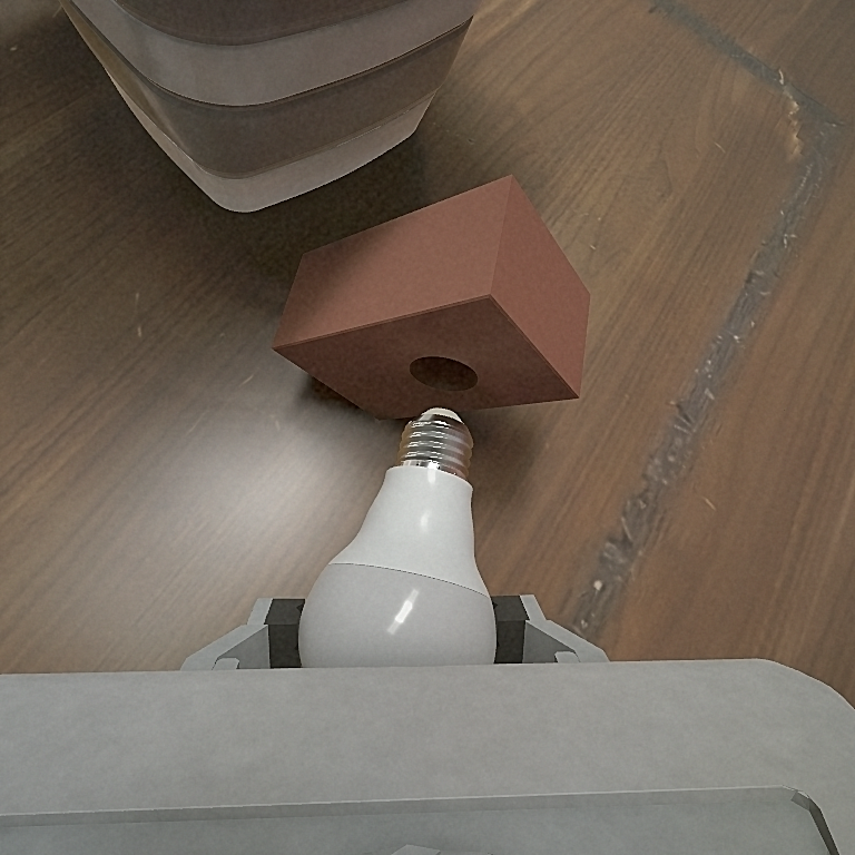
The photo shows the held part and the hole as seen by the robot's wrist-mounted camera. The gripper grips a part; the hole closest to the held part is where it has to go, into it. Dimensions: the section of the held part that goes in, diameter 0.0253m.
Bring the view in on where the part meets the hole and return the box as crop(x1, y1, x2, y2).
crop(220, 190, 720, 690)
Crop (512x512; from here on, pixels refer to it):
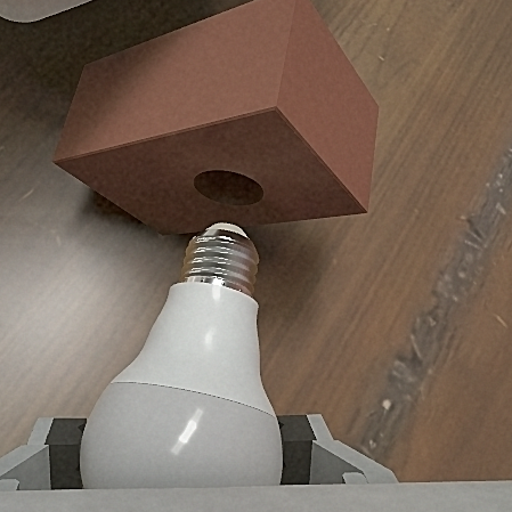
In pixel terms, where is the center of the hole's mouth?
(228, 188)
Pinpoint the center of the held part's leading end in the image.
(228, 225)
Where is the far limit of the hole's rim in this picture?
(225, 203)
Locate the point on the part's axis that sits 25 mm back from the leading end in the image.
(215, 291)
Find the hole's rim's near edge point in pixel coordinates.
(231, 171)
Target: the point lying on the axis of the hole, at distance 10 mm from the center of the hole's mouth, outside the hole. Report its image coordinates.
(223, 212)
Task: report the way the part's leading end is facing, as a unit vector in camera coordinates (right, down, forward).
[0.19, -0.90, 0.40]
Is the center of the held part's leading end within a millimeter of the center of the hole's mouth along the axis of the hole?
no
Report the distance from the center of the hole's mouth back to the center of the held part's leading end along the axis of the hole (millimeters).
17
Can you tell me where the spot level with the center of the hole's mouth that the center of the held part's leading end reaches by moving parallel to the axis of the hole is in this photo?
(237, 183)
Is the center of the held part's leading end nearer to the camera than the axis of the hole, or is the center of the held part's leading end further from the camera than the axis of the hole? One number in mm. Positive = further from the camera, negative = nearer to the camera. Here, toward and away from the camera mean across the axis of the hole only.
-6
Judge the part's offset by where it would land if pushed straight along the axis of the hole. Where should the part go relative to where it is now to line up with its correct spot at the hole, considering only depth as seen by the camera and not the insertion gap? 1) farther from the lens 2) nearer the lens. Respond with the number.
1
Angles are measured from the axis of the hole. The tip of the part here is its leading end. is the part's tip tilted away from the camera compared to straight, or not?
yes
